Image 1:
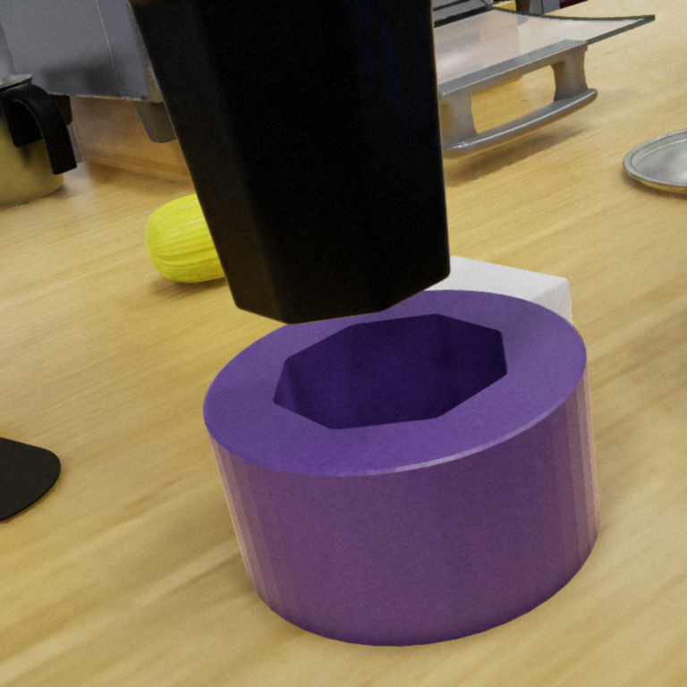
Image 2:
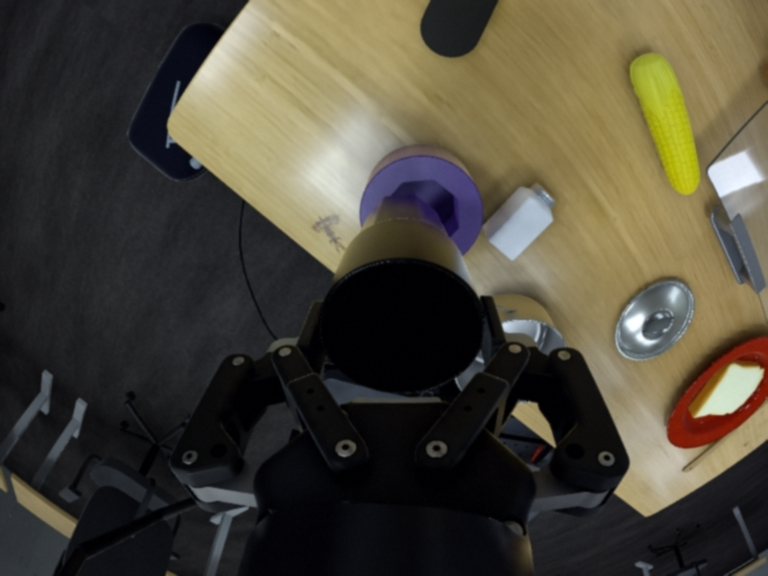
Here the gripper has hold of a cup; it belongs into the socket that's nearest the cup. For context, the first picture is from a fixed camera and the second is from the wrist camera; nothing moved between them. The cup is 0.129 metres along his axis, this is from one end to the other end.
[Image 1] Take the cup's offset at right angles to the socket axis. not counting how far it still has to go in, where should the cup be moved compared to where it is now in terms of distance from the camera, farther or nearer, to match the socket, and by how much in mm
farther, 13.7 mm
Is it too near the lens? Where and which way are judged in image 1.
Yes
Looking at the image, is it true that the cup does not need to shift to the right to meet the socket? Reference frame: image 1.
No
